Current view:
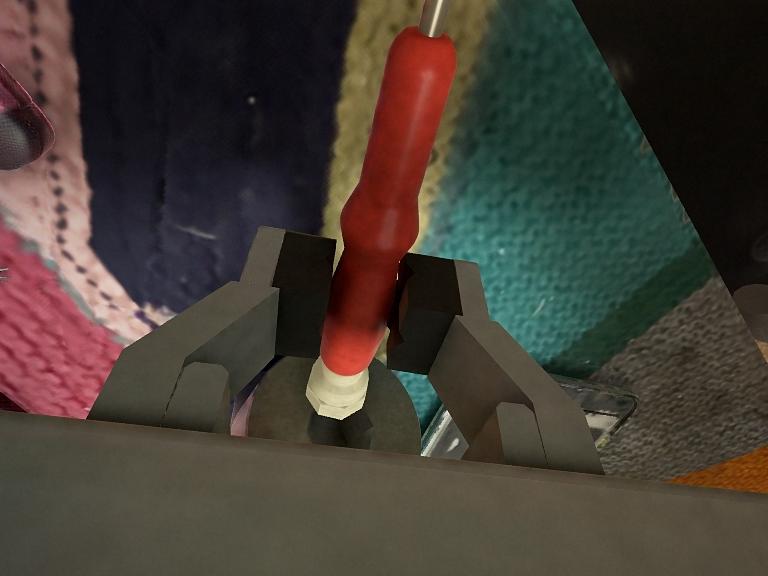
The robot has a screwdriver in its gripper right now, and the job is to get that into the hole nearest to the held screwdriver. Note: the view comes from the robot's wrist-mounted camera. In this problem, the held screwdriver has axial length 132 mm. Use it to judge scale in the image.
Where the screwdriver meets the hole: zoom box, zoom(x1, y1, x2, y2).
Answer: zoom(220, 280, 500, 560)
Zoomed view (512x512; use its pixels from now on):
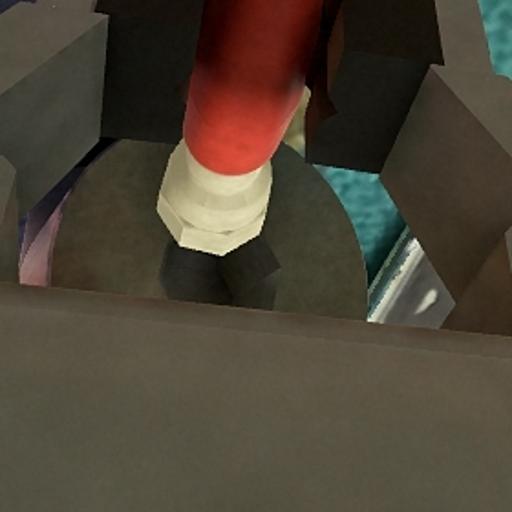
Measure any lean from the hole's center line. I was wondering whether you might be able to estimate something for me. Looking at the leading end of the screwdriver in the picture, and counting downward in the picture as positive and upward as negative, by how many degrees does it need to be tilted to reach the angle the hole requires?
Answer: -9°
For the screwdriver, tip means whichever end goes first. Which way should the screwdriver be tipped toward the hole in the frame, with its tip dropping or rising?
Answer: rising
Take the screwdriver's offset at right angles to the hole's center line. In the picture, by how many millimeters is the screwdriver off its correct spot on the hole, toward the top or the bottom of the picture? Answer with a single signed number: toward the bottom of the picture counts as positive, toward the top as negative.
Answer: -8.2 mm
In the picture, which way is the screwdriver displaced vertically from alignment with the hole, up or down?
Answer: Up
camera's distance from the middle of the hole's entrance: 13.0 cm
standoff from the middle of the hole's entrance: 3.9 mm
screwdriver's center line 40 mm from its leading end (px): (257, 31)
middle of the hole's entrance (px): (221, 272)
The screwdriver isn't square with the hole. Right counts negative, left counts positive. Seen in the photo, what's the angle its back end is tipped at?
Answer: 14°
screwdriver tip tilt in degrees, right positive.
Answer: 14
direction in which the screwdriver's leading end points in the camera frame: [-0.20, 0.64, 0.74]
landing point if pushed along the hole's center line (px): (202, 213)
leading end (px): (211, 205)
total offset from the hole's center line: 8.9 mm
